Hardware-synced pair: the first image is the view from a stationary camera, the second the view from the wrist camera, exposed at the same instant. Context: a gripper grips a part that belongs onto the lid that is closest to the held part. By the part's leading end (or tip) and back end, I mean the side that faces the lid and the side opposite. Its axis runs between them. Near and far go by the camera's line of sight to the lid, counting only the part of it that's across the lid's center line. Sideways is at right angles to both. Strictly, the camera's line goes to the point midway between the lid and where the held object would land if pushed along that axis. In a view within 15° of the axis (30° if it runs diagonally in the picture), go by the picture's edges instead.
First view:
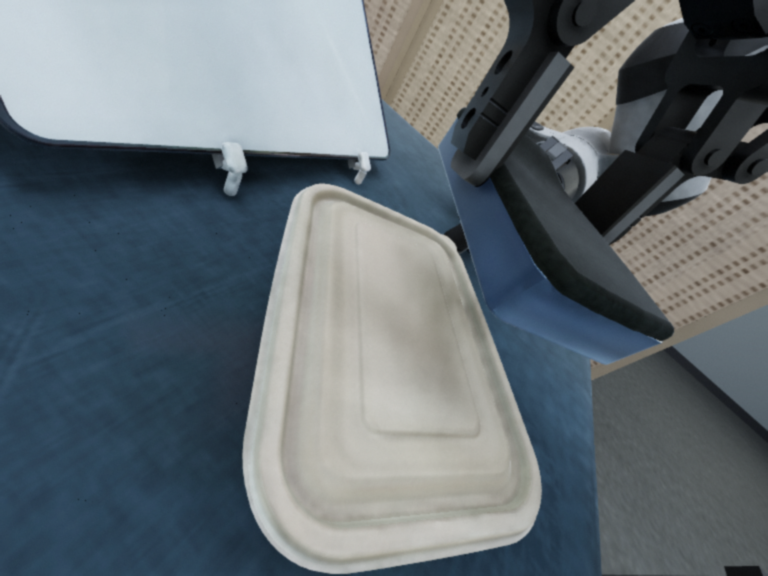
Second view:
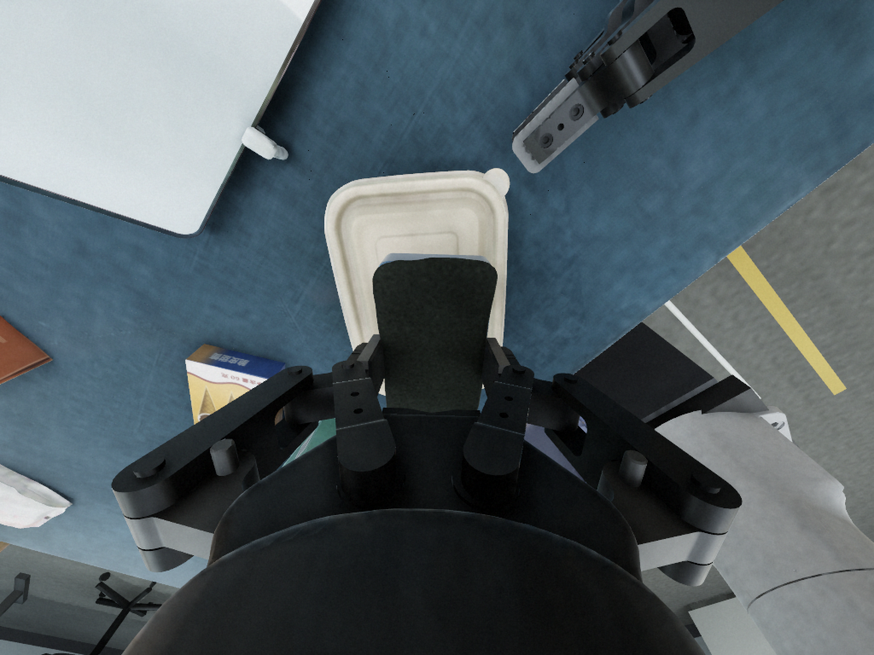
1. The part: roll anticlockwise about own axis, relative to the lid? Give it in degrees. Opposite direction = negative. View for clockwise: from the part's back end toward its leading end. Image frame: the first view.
-5
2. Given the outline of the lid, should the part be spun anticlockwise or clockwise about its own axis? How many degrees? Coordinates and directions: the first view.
5 degrees anticlockwise
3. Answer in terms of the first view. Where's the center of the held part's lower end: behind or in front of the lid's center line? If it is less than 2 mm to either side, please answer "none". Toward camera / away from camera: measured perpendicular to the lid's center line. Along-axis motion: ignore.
Behind
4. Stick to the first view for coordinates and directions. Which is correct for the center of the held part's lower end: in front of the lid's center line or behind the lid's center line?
Behind
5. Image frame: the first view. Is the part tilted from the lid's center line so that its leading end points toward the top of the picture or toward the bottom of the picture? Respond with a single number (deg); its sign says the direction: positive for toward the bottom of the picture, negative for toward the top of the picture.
-1
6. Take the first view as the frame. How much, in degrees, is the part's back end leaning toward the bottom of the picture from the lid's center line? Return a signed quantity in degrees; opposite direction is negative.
1
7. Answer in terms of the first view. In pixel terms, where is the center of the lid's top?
(410, 309)
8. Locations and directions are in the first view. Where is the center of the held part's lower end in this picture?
(503, 231)
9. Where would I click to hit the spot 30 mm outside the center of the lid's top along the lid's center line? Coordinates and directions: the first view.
(448, 270)
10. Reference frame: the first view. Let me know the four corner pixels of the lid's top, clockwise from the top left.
(355, 217), (433, 249), (488, 438), (362, 429)
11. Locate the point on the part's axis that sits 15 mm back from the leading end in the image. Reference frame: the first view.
(534, 203)
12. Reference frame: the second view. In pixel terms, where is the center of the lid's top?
(422, 311)
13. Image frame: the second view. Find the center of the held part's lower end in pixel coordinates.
(434, 343)
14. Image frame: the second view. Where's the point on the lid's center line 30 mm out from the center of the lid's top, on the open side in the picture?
(419, 331)
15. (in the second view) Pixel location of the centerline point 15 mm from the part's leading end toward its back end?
(433, 358)
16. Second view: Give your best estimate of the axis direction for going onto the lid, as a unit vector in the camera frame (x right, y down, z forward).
[0.02, -0.49, 0.87]
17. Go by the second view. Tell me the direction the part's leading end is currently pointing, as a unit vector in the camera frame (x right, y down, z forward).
[0.00, -0.50, 0.87]
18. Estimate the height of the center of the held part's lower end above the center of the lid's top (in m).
0.054
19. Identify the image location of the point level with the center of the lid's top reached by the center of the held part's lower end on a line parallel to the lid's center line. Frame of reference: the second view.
(436, 305)
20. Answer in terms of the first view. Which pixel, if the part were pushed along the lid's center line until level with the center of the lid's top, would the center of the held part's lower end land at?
(425, 306)
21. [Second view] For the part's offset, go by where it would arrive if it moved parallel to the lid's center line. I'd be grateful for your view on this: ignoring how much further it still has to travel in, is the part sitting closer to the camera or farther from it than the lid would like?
closer
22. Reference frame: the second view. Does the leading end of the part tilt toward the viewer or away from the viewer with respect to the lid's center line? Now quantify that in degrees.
1 degree toward
